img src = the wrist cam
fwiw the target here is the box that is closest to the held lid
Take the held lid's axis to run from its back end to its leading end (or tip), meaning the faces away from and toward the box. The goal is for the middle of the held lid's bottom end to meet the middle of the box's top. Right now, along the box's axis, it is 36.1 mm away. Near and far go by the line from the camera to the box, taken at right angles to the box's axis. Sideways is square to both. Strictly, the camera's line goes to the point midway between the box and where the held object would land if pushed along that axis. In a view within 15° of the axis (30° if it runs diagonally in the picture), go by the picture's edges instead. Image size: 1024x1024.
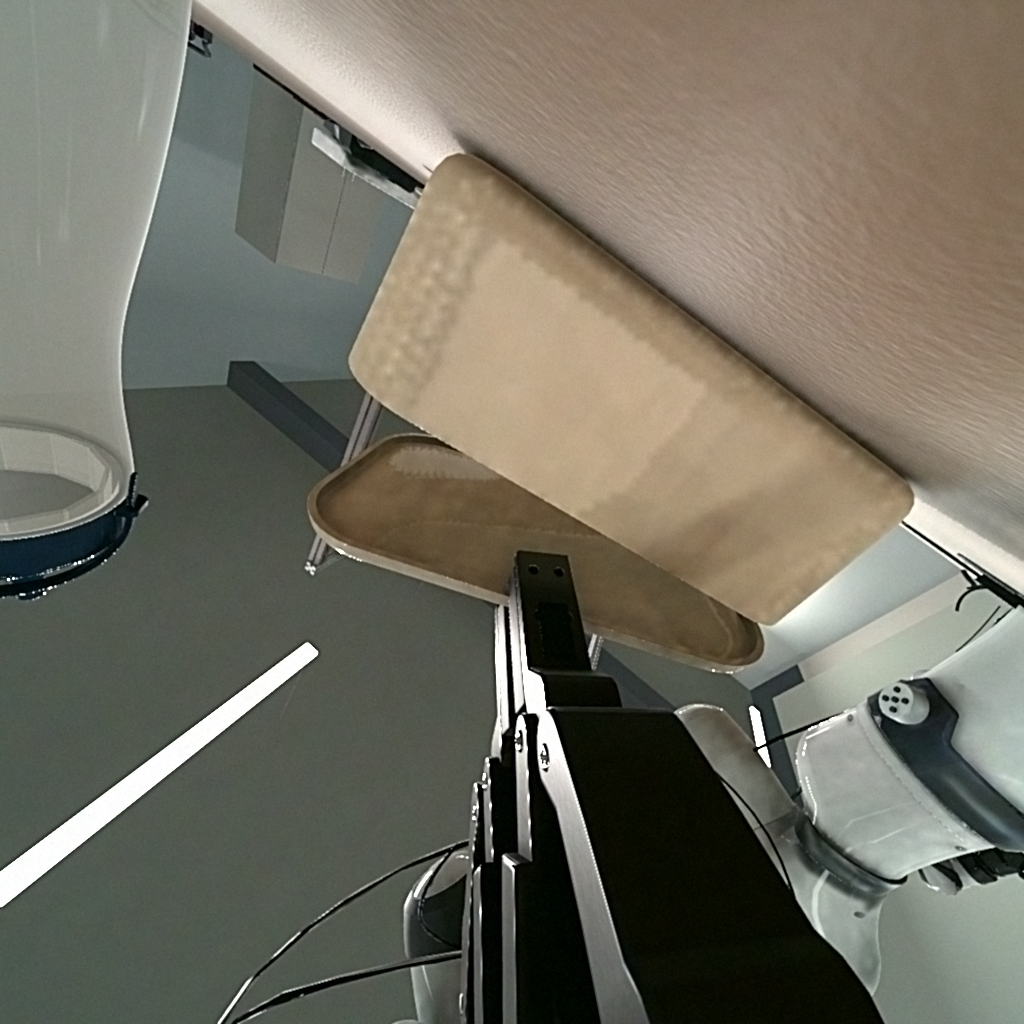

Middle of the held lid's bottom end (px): (545, 520)
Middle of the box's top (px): (584, 459)
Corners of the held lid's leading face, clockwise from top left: (265, 519), (402, 423), (697, 520), (797, 688)
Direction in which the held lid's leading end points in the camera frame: [0.28, -0.82, -0.50]
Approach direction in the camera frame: [0.51, -0.70, -0.50]
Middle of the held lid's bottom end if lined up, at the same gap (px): (541, 514)
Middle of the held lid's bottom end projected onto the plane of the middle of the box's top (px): (589, 464)
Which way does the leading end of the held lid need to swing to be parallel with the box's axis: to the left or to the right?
Right
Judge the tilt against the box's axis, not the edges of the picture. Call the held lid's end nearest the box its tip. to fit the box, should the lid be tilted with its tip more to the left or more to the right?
right
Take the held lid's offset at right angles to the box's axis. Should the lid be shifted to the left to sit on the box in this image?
Yes
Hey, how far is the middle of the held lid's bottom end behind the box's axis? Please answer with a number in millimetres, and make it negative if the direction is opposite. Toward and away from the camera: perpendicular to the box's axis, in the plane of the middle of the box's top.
-1.8
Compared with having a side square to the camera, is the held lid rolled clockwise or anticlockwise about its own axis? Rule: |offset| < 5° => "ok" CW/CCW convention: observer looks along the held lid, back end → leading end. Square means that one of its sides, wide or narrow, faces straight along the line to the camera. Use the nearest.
Clockwise
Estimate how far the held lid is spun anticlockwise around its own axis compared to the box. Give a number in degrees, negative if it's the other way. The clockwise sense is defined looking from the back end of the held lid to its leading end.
+3
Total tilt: 15°
